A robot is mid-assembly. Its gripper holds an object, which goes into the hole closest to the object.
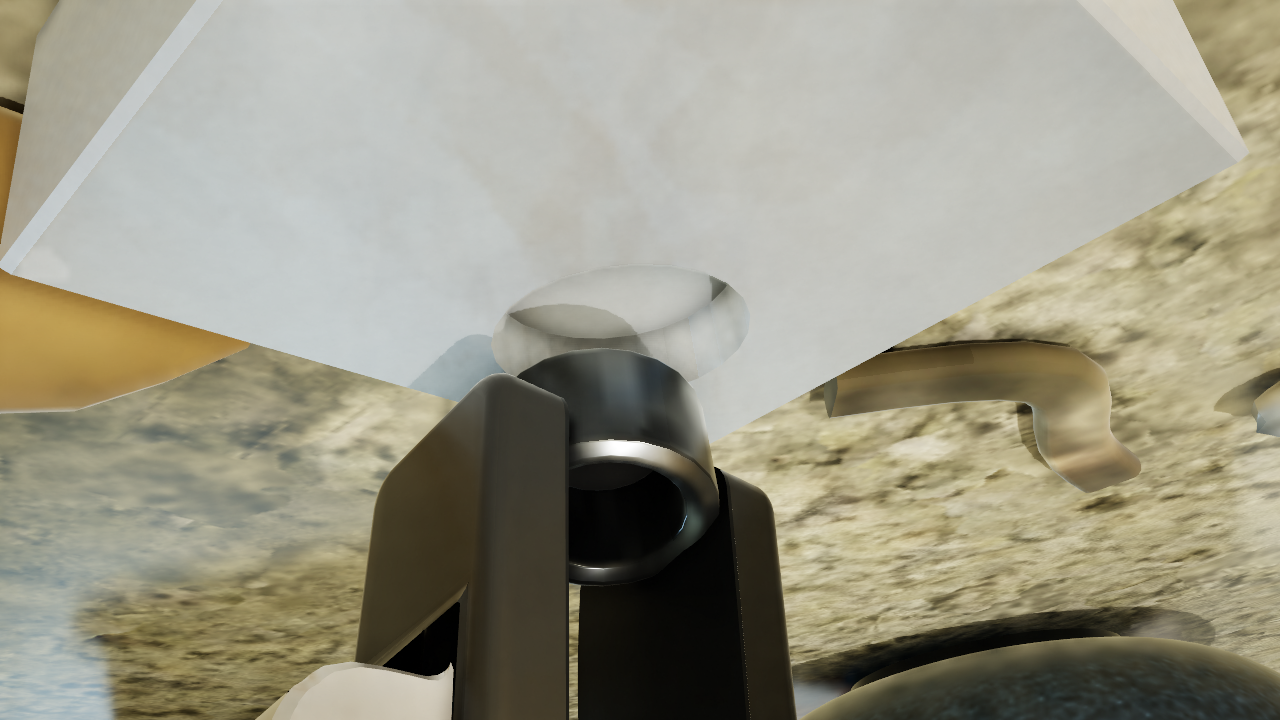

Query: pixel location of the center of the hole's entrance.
(622, 338)

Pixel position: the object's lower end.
(597, 423)

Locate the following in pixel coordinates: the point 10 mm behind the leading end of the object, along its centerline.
(605, 506)

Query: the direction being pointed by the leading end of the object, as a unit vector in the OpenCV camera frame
[-0.10, -0.68, 0.73]

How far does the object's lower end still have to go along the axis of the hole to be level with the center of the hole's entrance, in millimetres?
5 mm

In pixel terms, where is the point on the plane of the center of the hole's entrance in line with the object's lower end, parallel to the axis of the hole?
(591, 372)

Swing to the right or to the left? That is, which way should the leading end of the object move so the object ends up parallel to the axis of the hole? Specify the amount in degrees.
1° left

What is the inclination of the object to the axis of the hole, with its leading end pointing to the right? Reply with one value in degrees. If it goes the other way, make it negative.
1

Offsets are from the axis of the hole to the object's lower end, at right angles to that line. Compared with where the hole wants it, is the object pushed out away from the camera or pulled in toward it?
Pushed out

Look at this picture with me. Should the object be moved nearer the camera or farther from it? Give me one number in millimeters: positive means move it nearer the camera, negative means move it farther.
+6 mm

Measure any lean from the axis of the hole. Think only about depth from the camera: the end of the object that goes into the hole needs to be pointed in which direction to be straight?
Toward the camera

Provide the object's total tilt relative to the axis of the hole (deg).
18
